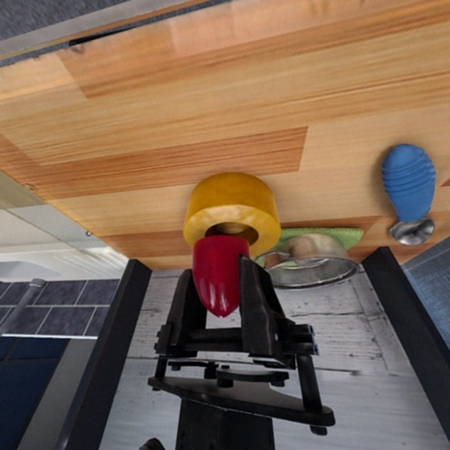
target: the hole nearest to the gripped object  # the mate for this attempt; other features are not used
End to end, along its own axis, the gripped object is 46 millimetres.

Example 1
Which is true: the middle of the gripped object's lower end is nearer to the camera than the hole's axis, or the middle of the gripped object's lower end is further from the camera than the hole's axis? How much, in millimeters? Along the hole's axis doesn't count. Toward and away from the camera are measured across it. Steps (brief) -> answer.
Leading end at [220, 247], hole at [231, 238]
Gap along the axis ≈ 10.0 mm
Pushed straight in, it lands at [221, 235]
Its miss has a component of 2.3 px nearer to the camera
Scale that way ≈ 0.68 px/mm
Offset = 2.3 / 0.68 = 3.4 mm
Answer: 3.4 mm nearer
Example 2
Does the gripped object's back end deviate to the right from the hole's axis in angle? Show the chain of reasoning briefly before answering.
Leading end at [220, 247]
30 mm back along its center line: [222, 290]
If it were straight, that would be at [218, 288]
The difference has a component of 3.9 px to the right
At about 1.55 px/mm, that's 3.9 / 1.55 = 2.5 mm
Its back end leans asin(2.5 / 30) = 5° that way, so its leading end points to the left
Answer: yes
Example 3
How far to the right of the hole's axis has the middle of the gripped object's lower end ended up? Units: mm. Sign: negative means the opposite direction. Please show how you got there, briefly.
Leading end at [220, 247], hole at [231, 238]
Gap along the axis ≈ 10.0 mm
Pushed straight in, it lands at [221, 235]
Its miss has a component of 10.2 px to the left
Scale that way ≈ 1.26 px/mm
Offset = 10.2 / 1.26 = 8.1 mm
Answer: -8.1
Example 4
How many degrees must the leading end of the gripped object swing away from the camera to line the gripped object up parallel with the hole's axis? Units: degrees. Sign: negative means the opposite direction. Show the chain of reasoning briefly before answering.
If it were straight, the gripped object would be seen about 61° from end-on
It's seen about 68° from end-on
Its back end leans 68 - 61 = 7° further from the camera, so its leading end points nearer to the camera
Answer: 7
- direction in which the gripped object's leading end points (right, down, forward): [-0.06, -0.87, 0.49]
